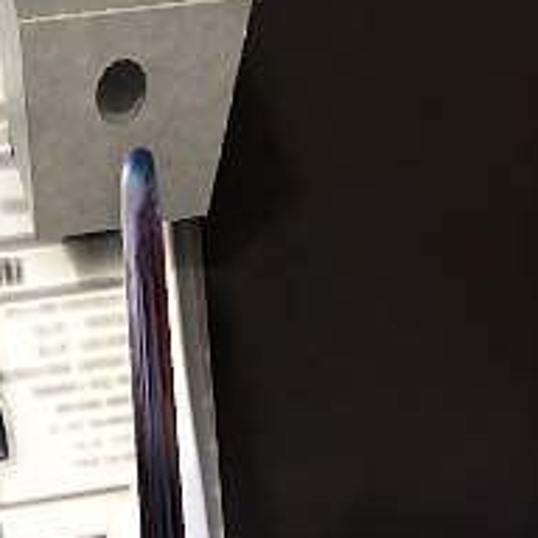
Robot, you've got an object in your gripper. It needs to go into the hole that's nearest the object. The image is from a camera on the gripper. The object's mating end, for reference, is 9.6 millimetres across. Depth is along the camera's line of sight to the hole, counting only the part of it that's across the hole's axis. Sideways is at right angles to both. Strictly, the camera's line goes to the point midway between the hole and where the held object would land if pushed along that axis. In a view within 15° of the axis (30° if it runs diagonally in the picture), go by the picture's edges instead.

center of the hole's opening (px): [121, 93]
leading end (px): [138, 163]
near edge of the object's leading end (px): [133, 146]
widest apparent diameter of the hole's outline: 69 px
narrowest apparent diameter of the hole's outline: 50 px
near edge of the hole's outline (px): [111, 63]
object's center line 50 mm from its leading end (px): [150, 350]
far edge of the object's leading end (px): [143, 180]
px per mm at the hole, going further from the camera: 4.7
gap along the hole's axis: 18.7 mm
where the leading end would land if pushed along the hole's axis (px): [120, 105]

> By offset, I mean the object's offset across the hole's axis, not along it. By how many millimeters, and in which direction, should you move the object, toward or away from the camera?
2.0 mm toward the camera

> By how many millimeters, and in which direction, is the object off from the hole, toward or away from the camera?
2.0 mm away from the camera

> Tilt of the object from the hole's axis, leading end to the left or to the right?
right

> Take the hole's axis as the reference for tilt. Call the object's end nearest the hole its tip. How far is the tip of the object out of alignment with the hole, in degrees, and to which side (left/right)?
11 degrees, right

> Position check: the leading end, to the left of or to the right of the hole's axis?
left

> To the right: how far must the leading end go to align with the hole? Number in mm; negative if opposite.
1.1
